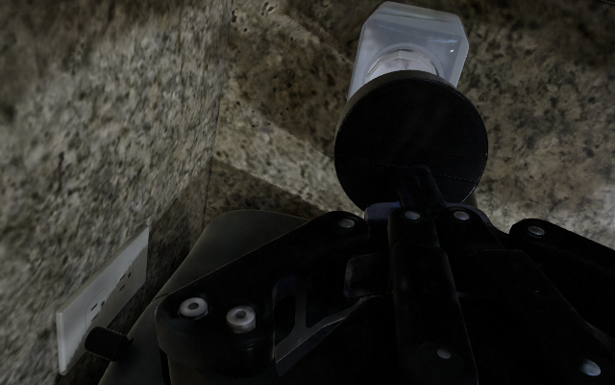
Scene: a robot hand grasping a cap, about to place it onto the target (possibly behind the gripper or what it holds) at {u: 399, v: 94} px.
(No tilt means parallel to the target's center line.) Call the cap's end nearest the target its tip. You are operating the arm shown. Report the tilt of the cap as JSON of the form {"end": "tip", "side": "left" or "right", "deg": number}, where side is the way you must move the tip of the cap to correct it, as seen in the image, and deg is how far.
{"end": "tip", "side": "right", "deg": 9.1}

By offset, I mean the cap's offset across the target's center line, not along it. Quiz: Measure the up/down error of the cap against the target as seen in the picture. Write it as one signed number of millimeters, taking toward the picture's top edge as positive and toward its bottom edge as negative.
+15.9 mm

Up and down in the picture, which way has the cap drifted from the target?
Up

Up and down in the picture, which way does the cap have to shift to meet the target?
Down

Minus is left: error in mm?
8.1 mm

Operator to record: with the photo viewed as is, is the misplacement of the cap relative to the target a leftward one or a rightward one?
Rightward

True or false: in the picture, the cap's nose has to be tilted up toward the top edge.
True

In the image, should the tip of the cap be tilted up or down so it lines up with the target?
up
